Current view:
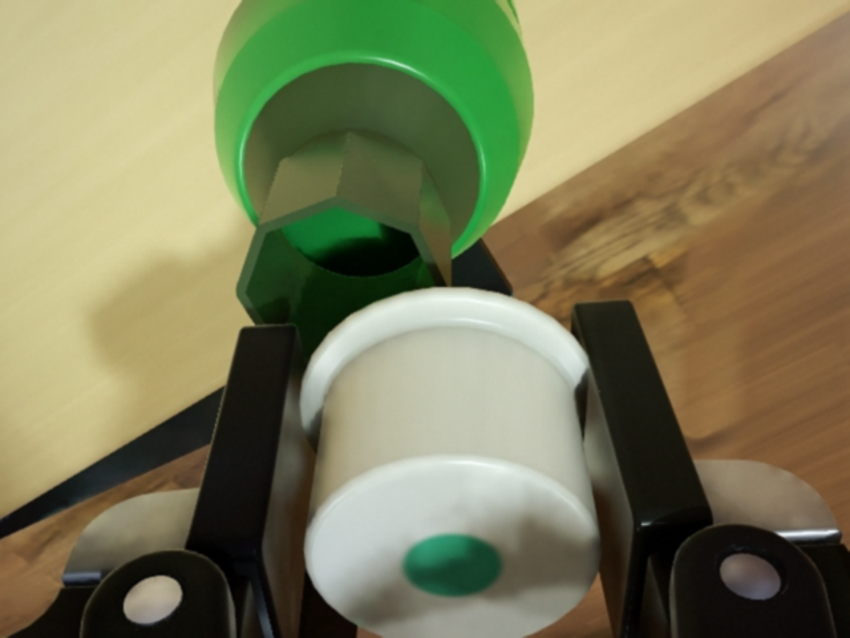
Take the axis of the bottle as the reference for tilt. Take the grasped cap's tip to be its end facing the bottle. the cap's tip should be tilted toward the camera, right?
no
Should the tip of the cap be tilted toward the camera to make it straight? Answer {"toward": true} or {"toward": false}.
{"toward": false}
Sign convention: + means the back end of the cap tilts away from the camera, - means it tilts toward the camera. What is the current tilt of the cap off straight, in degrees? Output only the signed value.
+2
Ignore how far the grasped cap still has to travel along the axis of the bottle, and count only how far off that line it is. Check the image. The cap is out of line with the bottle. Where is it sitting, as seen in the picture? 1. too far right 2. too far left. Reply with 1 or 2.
1
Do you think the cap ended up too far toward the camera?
No
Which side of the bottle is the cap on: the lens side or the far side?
the far side
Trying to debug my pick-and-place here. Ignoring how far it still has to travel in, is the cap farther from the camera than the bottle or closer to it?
Farther
